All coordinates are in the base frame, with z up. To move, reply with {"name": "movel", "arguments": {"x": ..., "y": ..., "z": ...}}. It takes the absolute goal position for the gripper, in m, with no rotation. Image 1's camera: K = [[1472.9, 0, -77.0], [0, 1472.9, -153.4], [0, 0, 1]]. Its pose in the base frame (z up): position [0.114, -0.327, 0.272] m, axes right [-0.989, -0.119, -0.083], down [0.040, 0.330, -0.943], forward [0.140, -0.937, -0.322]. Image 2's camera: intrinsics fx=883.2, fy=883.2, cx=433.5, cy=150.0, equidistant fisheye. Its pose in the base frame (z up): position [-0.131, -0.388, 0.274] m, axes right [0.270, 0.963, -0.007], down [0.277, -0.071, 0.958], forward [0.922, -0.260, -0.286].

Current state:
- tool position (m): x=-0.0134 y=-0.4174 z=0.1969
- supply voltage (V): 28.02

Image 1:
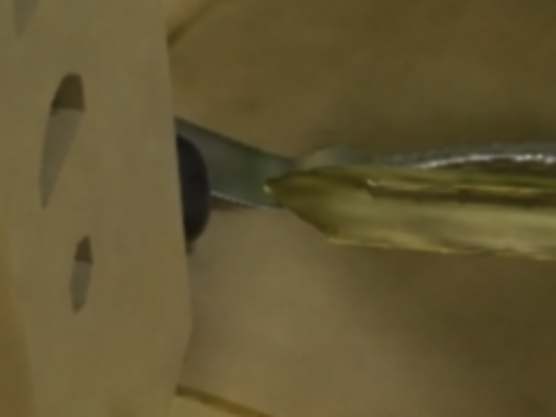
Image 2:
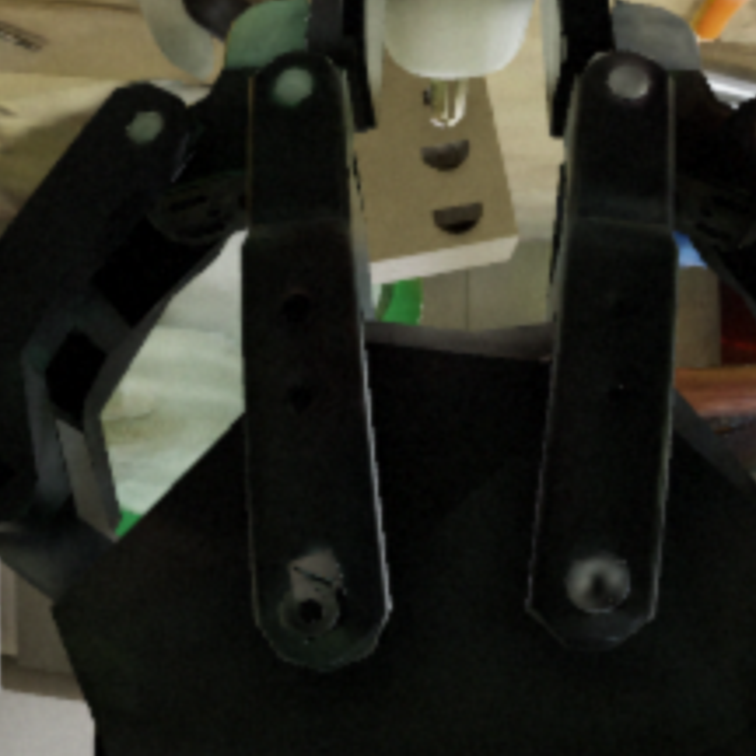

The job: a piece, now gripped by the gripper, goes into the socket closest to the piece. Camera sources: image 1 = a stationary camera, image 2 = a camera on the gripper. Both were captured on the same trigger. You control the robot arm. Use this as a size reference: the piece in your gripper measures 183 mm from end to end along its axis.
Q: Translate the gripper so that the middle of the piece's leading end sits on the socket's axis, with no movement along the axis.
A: {"name": "movel", "arguments": {"x": -0.0135, "y": -0.4178, "z": 0.2004}}
